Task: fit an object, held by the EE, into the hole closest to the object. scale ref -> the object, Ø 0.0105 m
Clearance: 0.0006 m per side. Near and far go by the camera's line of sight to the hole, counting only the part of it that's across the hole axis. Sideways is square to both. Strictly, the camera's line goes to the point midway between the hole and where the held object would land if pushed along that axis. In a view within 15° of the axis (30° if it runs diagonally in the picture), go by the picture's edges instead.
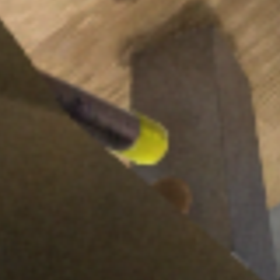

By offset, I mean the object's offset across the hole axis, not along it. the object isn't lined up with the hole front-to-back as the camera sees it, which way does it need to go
forward, toward the camera

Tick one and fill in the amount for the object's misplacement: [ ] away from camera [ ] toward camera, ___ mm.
Away from camera, 4 mm

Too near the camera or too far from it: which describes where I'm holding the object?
Too far from it.

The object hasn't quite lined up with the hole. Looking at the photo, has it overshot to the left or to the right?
It has overshot to the right.

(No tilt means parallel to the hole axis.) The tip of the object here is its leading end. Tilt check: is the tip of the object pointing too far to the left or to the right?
right
